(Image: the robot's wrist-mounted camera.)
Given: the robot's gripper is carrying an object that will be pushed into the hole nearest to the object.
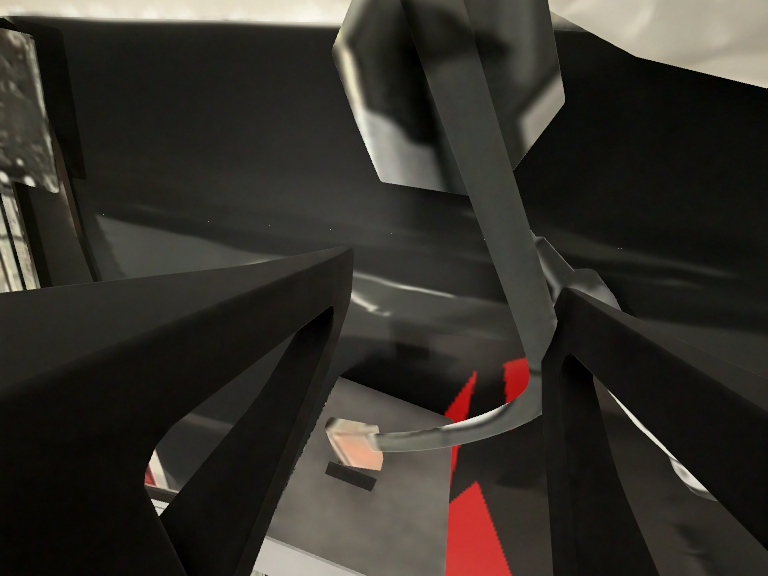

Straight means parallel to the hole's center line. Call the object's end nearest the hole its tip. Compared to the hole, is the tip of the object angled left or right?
Right.

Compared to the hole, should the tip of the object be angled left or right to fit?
Left.

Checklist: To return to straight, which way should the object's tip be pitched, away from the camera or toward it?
The tip should be pitched 9° toward the camera.

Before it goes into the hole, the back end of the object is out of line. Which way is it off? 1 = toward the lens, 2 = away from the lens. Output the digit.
1

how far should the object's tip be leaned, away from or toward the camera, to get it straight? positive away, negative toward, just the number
-9°
